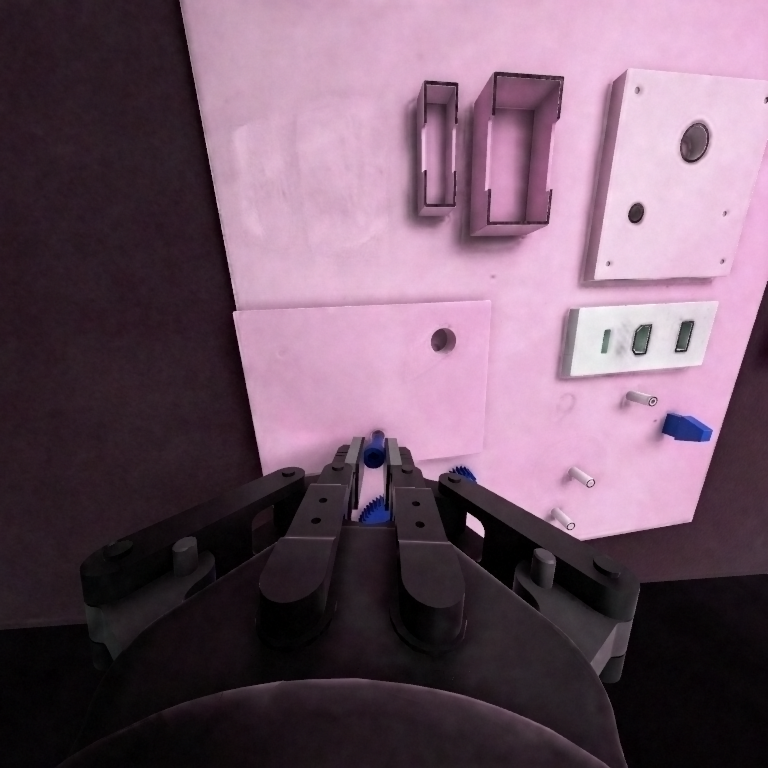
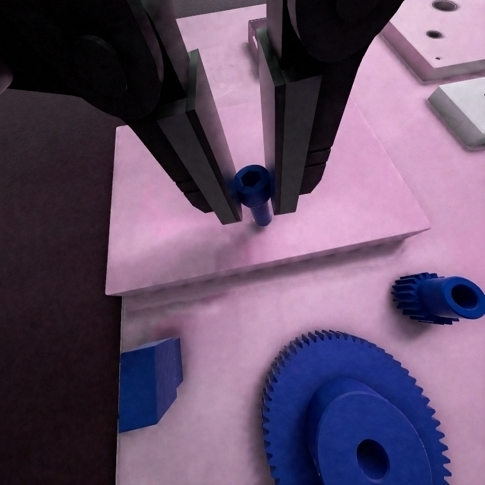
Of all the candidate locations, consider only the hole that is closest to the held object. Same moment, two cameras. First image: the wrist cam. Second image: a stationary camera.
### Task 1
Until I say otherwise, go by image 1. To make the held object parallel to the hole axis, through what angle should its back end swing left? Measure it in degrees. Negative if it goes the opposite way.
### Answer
-10
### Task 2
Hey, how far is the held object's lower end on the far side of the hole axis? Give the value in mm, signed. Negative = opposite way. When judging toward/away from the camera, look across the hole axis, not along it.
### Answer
1.5
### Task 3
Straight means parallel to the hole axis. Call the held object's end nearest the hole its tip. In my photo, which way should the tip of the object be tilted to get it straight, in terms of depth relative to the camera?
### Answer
Toward the camera
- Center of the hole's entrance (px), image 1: [378, 436]
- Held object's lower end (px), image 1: [377, 440]
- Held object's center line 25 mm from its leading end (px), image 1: [373, 457]
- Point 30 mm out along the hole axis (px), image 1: [384, 460]
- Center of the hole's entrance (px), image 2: [262, 218]
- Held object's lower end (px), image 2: [262, 219]
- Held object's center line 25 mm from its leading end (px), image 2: [251, 182]
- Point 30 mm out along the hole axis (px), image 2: [269, 174]
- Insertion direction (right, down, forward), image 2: [0.04, 0.32, 0.94]
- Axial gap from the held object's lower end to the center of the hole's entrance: 2.3 mm
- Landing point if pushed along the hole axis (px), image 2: [262, 221]
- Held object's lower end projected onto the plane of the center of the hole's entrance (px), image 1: [377, 438]
